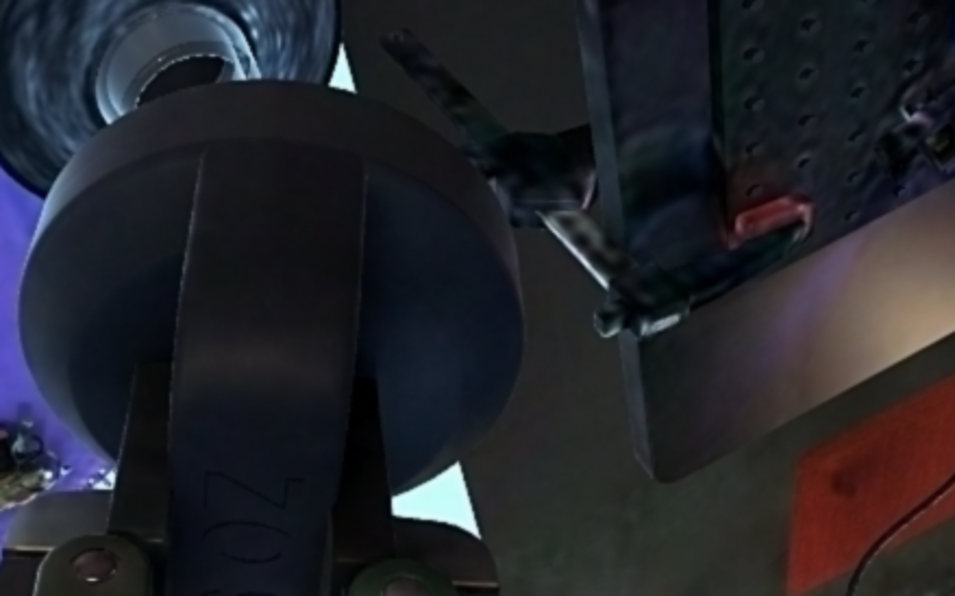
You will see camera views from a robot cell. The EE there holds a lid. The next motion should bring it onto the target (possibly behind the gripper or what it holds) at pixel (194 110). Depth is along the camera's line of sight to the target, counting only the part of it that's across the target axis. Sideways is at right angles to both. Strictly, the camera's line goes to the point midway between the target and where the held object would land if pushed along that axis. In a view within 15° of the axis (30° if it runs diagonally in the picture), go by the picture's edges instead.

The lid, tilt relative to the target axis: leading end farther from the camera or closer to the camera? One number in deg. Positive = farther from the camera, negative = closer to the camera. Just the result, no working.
+12
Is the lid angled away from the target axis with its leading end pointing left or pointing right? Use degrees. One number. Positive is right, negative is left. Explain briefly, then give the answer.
Leading end at (274, 282)
50 mm back along its center line: (248, 543)
If it were straight, that would be at (417, 528)
The difference has a component of 151.3 px left
At about 7.86 px/mm, that's 151.3 / 7.86 = 19.2 mm
Its back end leans asin(19.2 / 50) = 23° that way, so its leading end points right
Answer: +23
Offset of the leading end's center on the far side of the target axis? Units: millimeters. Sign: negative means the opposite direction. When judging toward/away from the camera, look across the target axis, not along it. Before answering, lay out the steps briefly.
Leading end at (274, 282), target at (194, 110)
Gap along the axis ≈ 47.5 mm
Pushed straight on, it lands at (180, 120)
Its miss has a component of 1.4 px farther from the camera
Scale that way ≈ 4.28 px/mm
Offset = 1.4 / 4.28 = 0.3 mm
Answer: +0.3
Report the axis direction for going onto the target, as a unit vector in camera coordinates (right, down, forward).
[-0.37, -0.60, 0.71]
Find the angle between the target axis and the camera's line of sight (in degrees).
38 degrees
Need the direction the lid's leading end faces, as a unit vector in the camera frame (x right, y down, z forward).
[0.07, -0.62, 0.78]
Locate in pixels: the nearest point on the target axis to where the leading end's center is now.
(291, 271)
